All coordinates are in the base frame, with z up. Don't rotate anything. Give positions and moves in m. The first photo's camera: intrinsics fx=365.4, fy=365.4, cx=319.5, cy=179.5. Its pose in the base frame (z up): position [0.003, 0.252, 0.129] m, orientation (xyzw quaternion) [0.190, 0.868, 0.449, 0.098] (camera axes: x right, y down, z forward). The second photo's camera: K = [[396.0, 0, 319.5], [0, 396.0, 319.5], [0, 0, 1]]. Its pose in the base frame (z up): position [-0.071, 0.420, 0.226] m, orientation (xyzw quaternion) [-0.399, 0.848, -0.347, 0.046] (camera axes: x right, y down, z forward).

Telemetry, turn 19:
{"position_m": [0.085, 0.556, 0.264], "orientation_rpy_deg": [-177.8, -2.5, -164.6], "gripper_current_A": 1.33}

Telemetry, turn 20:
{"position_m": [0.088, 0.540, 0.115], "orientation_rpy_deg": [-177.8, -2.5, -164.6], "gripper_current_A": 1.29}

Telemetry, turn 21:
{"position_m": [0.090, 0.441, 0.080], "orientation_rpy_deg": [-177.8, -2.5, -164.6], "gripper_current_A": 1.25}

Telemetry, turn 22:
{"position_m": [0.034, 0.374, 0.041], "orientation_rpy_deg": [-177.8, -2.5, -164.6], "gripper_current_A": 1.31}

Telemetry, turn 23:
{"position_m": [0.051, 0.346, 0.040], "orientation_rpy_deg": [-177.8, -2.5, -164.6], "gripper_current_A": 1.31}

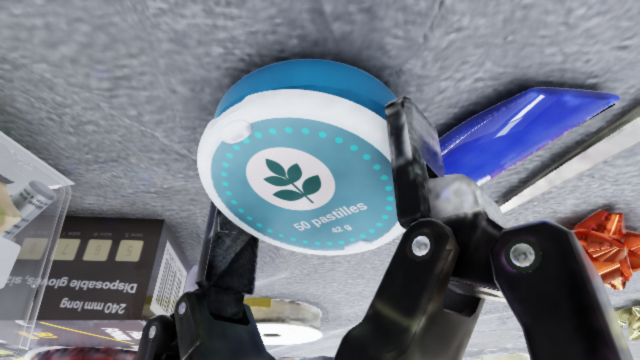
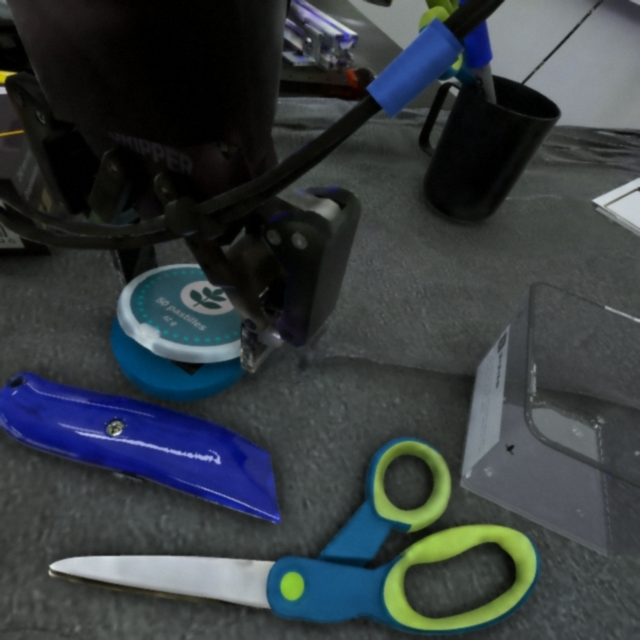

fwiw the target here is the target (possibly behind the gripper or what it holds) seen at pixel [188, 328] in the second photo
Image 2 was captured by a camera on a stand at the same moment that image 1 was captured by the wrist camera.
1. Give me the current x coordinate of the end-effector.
0.051
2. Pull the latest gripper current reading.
1.31 A
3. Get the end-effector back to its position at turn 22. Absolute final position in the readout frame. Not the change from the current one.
[0.034, 0.374, 0.041]
